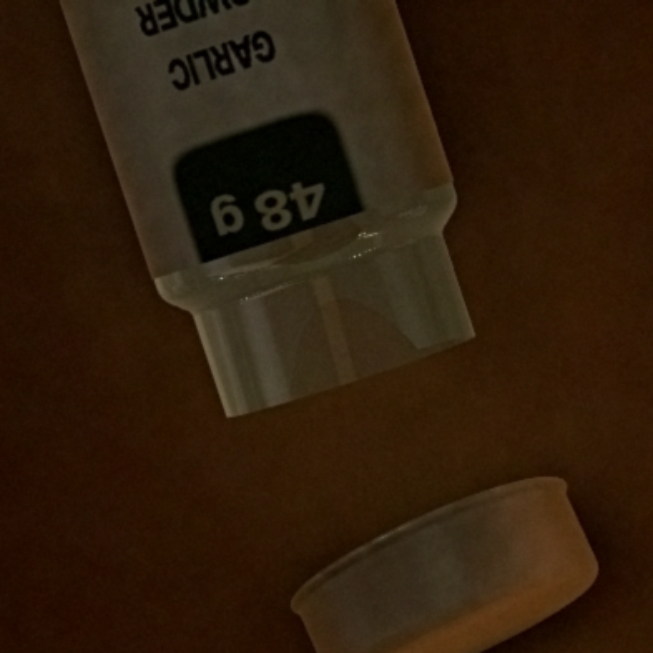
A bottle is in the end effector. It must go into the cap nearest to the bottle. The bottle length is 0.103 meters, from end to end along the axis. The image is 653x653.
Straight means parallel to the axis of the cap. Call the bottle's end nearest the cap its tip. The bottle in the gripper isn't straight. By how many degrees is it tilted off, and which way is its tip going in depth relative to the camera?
15°, tip away from the camera
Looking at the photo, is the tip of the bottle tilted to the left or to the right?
To the left.
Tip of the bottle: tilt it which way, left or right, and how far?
6° to the right
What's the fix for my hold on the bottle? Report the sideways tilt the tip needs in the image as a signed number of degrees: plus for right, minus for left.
6°
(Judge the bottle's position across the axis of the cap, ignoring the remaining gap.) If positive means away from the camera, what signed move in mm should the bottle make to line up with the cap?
-5.8 mm
